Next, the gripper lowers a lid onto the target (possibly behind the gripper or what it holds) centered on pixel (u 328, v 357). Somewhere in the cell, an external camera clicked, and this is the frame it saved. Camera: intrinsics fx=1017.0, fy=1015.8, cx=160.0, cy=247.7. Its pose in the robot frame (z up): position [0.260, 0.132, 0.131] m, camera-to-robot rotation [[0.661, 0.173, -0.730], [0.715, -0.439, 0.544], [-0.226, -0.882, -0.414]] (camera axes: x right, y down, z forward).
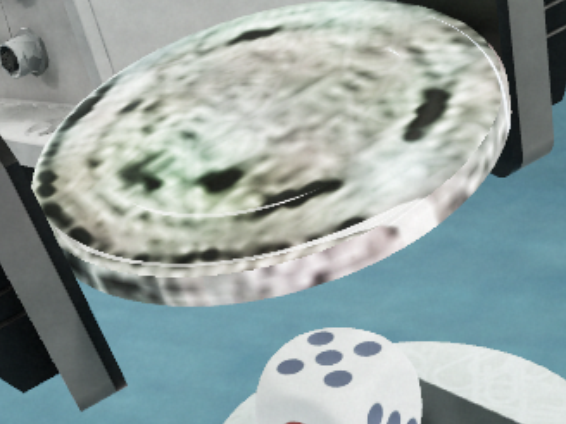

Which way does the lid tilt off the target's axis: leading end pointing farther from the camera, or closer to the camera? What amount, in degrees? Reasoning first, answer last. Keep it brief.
If it were straight, the lid would be seen about 70° from end-on
It's seen about 58° from end-on
Its rear end leans 70 - 58 = 12° closer to the camera, so its leading end points farther from the camera
So: farther, 12°
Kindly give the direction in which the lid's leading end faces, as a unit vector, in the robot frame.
[-0.09, 0.20, -0.98]
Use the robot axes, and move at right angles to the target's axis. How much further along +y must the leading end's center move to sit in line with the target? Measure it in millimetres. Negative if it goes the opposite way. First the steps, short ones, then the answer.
Move right ≈ 3.3 mm, along [0.70, 0.71, 0.00]
Move farther from the camera ≈ -1.3 mm, along [-0.71, 0.70, 0.00]
y: 3.3 × 0.71 + -1.3 × 0.7 = 1.4 mm
So: 1.4
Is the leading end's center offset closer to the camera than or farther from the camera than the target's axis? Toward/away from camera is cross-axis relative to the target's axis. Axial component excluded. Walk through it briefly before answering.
Leading end at x=261, y=142, target at x=328, y=357
Gap along the axis ≈ 32.1 mm
Pushed straight on, it lands at x=304, y=356
Its miss has a component of 4.9 px farther from the camera
Scale that way ≈ 3.9 px/mm
Offset = 4.9 / 3.9 = 1.3 mm
So: farther
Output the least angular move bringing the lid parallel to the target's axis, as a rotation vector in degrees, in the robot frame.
[-11, -5, 0]
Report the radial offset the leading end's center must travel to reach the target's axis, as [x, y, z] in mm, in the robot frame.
[3.2, 1.4, 0.0]
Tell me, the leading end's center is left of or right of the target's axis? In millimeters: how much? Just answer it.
left, 3.3 mm
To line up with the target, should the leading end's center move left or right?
right
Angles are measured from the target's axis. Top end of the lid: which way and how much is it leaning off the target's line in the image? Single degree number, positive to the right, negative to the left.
-4°
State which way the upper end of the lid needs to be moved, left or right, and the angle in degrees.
Right, 4 degrees
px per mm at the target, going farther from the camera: 3.9
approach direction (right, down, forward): [0.23, 0.88, 0.41]
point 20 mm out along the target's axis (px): x=303, y=227
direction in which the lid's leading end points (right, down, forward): [0.30, 0.76, 0.58]
